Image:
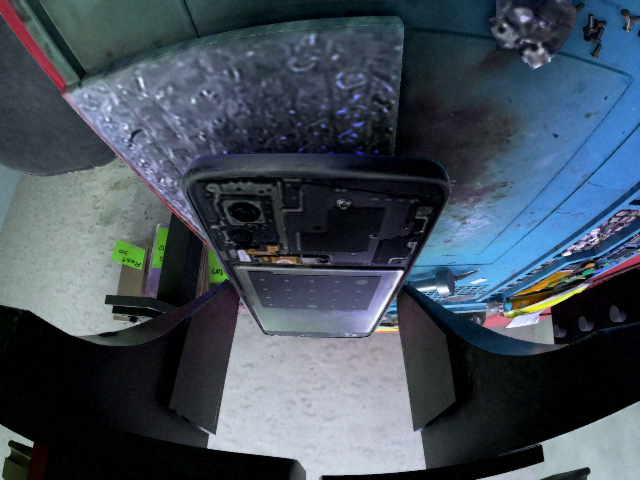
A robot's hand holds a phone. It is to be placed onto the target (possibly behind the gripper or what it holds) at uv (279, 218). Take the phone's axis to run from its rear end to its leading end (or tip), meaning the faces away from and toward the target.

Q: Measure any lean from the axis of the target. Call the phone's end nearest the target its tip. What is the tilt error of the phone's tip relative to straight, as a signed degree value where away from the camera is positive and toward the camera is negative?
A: +9°
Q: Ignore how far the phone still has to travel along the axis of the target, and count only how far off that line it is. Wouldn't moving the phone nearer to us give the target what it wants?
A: Yes
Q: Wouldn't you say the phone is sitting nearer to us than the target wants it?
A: No
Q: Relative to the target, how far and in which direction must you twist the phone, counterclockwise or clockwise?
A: Twist it 7° counterclockwise.
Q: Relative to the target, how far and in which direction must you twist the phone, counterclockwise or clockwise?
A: Twist it 7° counterclockwise.
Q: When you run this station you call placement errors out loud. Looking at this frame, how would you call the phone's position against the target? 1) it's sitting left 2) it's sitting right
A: 2
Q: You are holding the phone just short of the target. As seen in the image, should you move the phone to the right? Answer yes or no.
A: No
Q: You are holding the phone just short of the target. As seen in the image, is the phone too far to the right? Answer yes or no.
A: Yes
